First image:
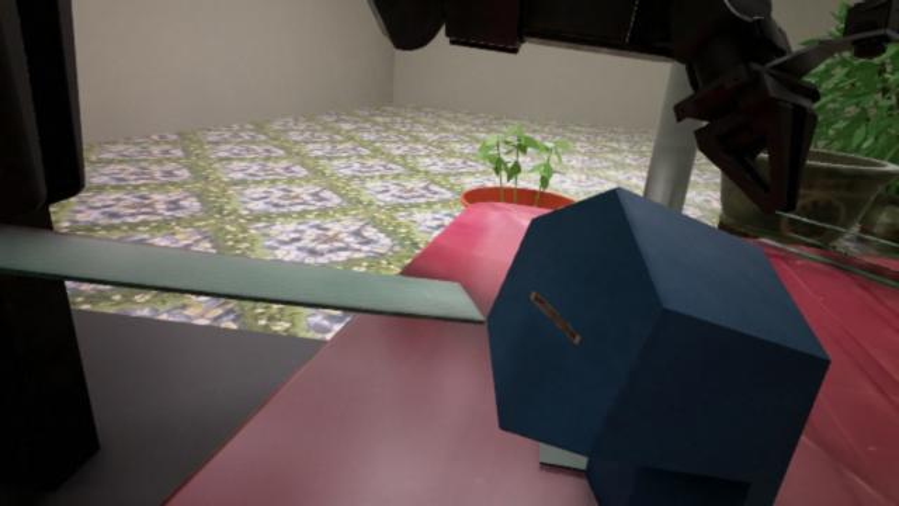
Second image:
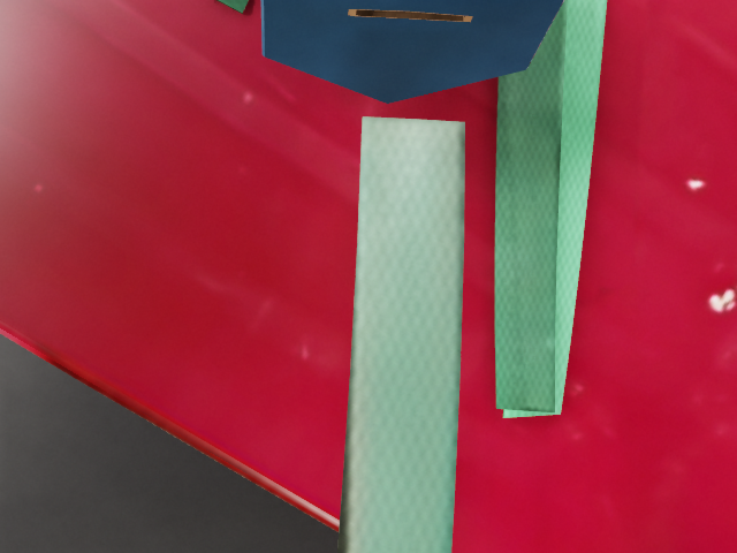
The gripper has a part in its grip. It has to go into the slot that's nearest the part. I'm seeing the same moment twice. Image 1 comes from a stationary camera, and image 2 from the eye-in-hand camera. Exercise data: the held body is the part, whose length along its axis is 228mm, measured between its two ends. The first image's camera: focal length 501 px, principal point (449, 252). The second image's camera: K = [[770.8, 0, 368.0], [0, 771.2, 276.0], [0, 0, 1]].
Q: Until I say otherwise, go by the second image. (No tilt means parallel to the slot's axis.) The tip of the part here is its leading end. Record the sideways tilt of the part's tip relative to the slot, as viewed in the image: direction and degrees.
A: Right, 6°
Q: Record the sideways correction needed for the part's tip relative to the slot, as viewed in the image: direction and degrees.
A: Left, 6°
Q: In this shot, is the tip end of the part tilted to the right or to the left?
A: It's tilted to the right.
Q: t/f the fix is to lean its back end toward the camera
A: true
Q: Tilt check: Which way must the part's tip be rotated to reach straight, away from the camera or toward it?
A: The tip must be rotated 8° away from the camera.
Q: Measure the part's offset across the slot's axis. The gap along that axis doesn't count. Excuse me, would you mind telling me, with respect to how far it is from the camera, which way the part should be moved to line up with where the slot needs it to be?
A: Nearer the camera
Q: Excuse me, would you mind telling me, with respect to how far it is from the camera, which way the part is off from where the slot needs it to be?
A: Too far from the camera
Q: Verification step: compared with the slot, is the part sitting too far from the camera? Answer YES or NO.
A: YES
